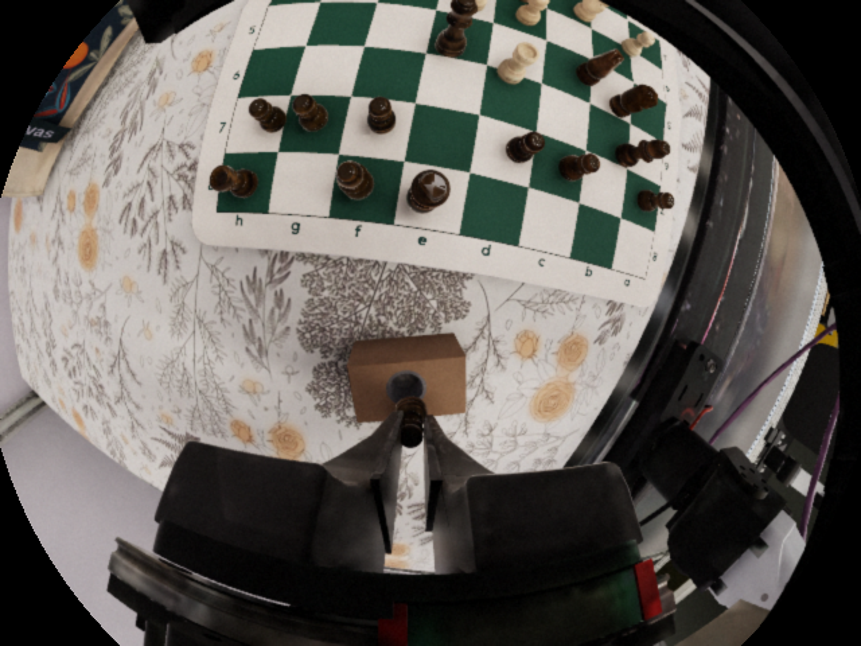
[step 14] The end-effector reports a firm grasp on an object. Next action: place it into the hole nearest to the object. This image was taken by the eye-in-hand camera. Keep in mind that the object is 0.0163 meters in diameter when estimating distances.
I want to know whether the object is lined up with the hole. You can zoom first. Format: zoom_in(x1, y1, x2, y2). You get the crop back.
zoom_in(360, 330, 500, 470)
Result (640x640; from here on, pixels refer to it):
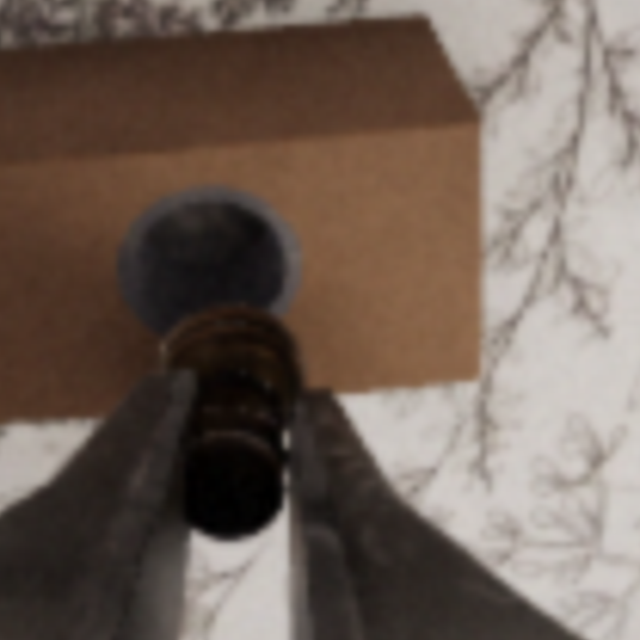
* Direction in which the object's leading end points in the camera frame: [-0.04, -0.25, 0.97]
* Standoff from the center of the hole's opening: 9 mm
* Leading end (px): [232, 366]
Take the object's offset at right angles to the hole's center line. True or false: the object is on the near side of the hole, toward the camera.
False
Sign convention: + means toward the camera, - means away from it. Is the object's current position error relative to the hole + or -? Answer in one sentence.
The error is -.
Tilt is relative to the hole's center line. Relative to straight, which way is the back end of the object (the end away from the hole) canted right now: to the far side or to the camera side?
Camera side
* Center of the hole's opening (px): [210, 269]
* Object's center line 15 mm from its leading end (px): [230, 439]
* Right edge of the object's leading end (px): [305, 362]
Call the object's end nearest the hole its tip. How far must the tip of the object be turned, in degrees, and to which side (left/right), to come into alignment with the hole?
4 degrees, left
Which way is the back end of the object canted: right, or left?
It's canted left.
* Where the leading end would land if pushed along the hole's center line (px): [228, 326]
